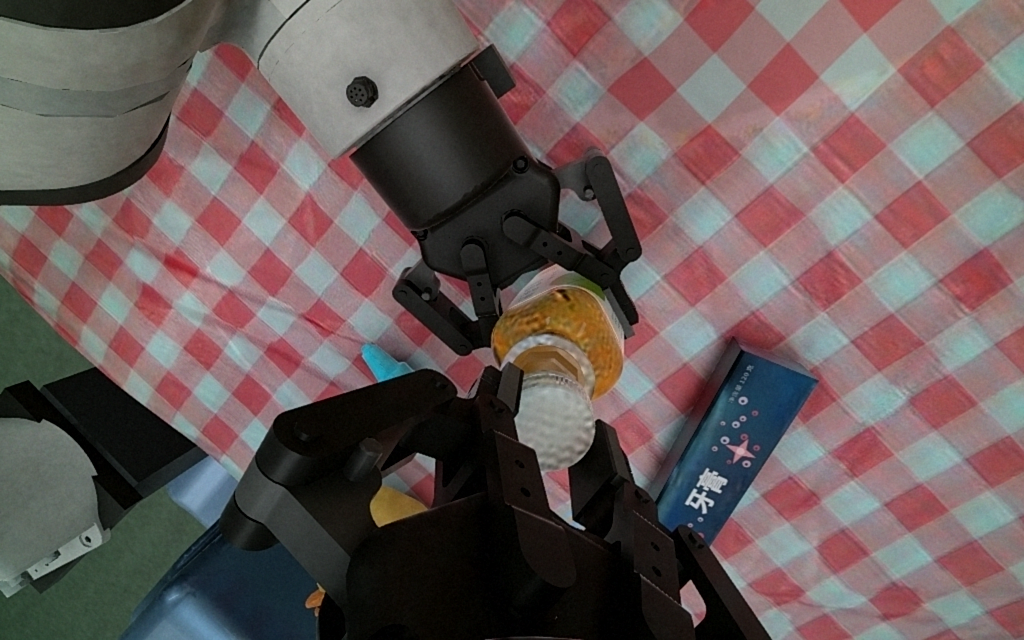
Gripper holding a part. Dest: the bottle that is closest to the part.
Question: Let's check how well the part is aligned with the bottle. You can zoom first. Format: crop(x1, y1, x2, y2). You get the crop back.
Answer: crop(460, 300, 640, 480)
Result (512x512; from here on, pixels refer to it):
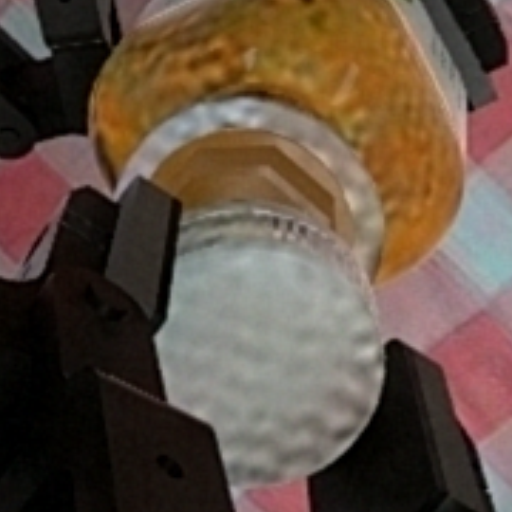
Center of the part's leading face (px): (243, 322)
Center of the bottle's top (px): (235, 258)
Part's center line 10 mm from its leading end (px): (244, 357)
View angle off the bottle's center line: 25 degrees
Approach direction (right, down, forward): [0.19, -0.26, 0.95]
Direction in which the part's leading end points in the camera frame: [0.05, -0.27, 0.96]
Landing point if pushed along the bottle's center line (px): (258, 270)
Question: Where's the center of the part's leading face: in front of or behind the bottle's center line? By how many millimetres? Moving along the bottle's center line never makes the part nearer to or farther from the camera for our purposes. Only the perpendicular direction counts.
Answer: 1 mm behind
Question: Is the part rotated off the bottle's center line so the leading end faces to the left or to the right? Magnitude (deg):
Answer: 8 degrees left
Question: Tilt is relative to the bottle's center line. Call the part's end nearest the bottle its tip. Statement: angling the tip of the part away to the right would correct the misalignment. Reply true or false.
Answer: true
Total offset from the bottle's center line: 4 mm
